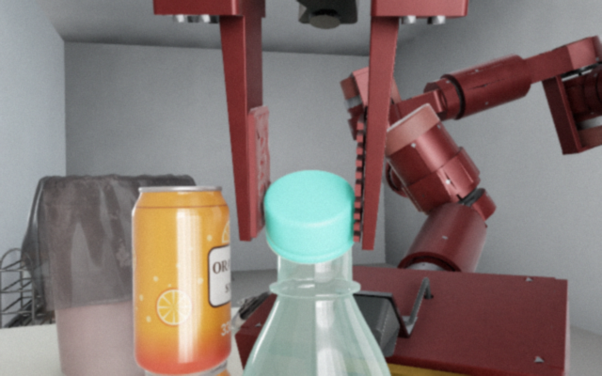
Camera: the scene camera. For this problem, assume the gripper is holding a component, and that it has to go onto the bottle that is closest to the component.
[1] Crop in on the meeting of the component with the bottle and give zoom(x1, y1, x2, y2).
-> zoom(230, 140, 410, 320)
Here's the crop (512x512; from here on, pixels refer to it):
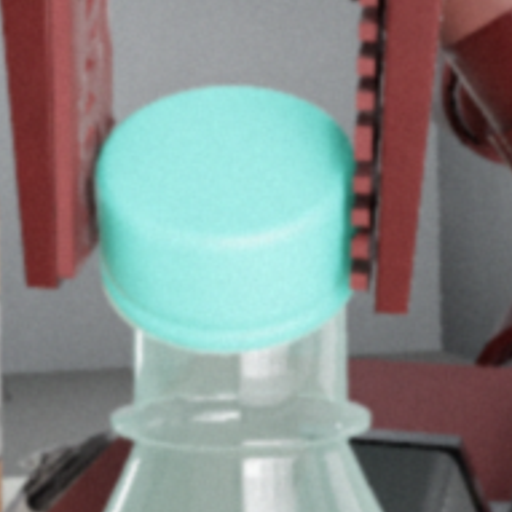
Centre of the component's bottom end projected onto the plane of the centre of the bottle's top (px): (232, 414)
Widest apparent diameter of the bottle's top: 259 px
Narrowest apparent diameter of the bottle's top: 47 px
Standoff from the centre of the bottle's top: 19.6 mm
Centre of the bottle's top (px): (240, 410)
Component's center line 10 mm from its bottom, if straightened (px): (229, 183)
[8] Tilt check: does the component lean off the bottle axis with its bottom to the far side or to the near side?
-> Far side
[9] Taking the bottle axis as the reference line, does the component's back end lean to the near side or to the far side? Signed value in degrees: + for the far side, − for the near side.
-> -37
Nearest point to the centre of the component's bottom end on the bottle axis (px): (238, 260)
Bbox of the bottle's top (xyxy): [111, 389, 370, 436]
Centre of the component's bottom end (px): (230, 261)
